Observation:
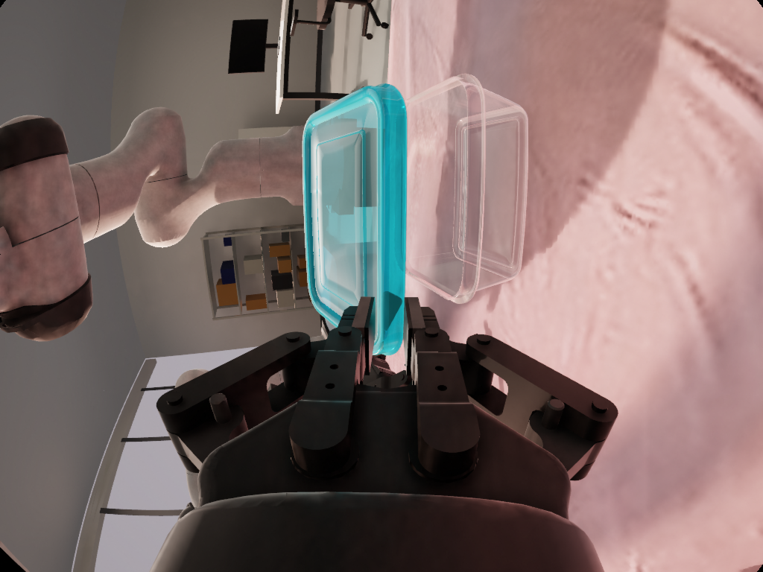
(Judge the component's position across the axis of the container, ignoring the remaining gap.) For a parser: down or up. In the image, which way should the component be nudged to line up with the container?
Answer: up
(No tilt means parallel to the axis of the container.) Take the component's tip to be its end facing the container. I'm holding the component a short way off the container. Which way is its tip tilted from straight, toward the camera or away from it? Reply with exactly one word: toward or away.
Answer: away
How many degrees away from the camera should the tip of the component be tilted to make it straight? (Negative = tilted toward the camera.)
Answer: -13°
